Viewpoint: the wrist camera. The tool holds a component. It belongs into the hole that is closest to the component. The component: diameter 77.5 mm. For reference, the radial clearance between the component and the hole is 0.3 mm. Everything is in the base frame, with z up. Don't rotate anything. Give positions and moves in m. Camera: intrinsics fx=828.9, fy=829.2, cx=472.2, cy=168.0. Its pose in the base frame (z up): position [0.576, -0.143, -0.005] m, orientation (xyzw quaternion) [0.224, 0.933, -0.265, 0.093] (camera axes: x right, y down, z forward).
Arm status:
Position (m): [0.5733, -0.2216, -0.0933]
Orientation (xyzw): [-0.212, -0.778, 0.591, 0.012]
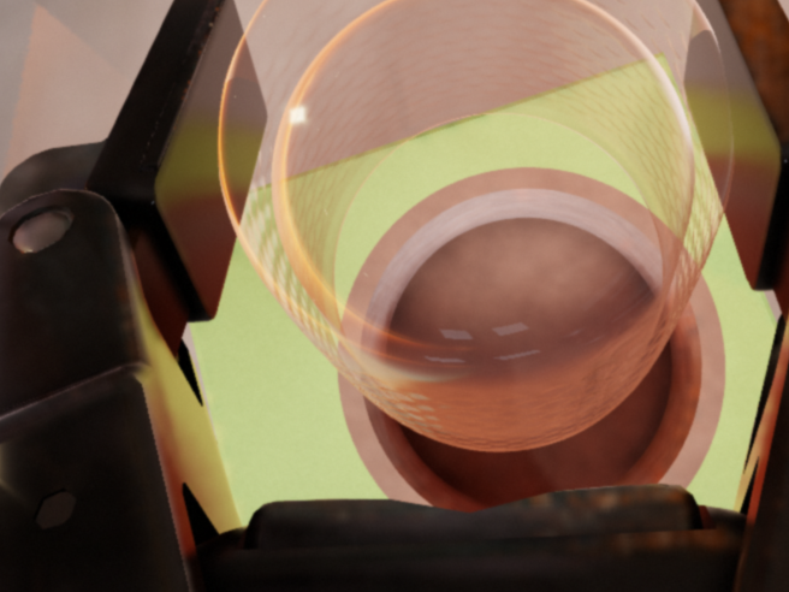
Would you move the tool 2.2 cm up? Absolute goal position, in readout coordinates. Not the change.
[0.5733, -0.2216, -0.0713]
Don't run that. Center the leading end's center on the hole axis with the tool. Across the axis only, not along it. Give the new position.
[0.5754, -0.2026, -0.0994]
